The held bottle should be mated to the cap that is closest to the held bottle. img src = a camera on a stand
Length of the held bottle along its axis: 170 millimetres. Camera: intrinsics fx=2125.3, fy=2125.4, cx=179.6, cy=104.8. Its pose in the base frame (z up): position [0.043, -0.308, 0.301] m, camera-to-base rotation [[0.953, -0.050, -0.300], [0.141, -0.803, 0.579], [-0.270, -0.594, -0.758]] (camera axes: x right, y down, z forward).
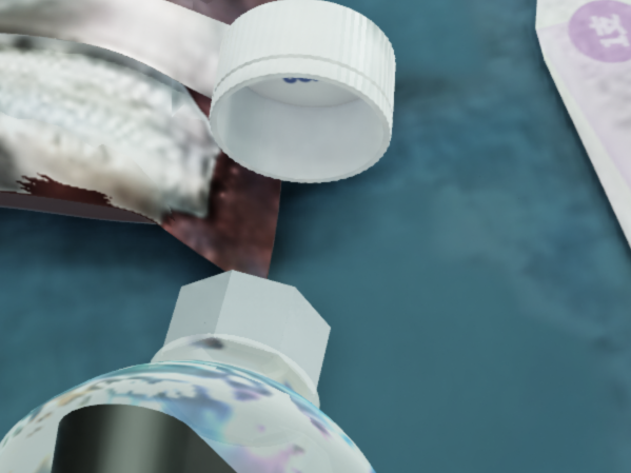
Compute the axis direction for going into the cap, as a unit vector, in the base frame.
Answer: [-0.03, 1.00, -0.03]
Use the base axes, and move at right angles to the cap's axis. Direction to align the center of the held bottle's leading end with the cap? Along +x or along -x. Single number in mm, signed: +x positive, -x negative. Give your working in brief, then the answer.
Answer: Move right ≈ 4.1 mm, along [0.95, 0.02, -0.30]
Move to the far side ≈ 5.8 mm, along [-0.30, -0.03, -0.95]
x: 4.1 × 0.95 + 5.8 × -0.3 = 2.2 mm
=> 2.2
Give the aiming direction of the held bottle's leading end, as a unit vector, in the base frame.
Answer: [0.04, 0.98, -0.19]
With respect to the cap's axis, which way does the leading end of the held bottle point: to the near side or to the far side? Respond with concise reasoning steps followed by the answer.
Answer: Leading end at (250, 326)
20 mm back along its center line: (222, 430)
If it were straight, that would be at (236, 443)
The difference has a component of 9.1 px to the near side
At about 3.36 px/mm, that's 9.1 / 3.36 = 2.7 mm
Its back end leans asin(2.7 / 20) = 8° that way, so its leading end points to the far side
=> far side
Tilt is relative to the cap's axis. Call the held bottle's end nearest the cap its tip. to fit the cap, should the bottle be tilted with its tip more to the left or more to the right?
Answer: left
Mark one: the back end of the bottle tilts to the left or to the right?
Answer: left
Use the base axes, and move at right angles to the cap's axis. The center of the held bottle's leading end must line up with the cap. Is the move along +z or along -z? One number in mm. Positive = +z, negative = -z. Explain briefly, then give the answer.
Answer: Move right ≈ 4.1 mm, along [0.95, 0.02, -0.30]
Move to the far side ≈ 5.8 mm, along [-0.30, -0.03, -0.95]
z: 4.1 × -0.3 + 5.8 × -0.95 = -6.7 mm
=> -6.7
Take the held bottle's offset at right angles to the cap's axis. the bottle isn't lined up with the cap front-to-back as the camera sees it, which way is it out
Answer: forward, toward the camera
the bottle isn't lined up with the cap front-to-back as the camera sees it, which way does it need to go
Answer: back, away from the camera
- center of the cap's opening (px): (299, 129)
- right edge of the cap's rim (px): (383, 139)
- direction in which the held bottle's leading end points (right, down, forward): [0.22, -0.68, 0.70]
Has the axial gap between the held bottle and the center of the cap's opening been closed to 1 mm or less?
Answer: no
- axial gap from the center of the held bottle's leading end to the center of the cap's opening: 42.6 mm
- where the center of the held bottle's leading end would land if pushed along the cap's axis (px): (277, 105)
